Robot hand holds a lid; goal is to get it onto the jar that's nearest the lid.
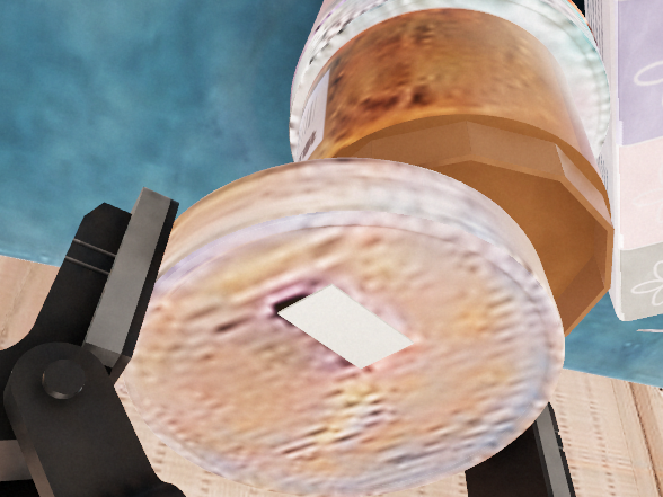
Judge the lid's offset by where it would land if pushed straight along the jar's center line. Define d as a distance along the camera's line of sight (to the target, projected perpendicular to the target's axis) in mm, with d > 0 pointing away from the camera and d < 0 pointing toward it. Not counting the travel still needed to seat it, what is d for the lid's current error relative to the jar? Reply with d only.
-10.0
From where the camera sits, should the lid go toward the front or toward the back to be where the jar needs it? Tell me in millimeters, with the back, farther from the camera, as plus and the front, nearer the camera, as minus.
+10.0 mm
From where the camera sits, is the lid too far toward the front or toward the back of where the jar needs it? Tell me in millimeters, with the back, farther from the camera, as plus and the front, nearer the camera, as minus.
-10.0 mm
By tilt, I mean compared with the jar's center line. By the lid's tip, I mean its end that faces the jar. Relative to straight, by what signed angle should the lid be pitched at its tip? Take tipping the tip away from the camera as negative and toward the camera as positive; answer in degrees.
+6°
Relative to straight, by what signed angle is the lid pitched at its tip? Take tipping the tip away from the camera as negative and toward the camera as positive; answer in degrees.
-6°
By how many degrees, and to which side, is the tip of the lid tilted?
4° to the left
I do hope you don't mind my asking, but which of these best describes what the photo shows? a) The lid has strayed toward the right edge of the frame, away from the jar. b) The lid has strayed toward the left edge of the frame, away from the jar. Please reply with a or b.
b
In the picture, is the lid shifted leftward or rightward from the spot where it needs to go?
It's shifted leftward.
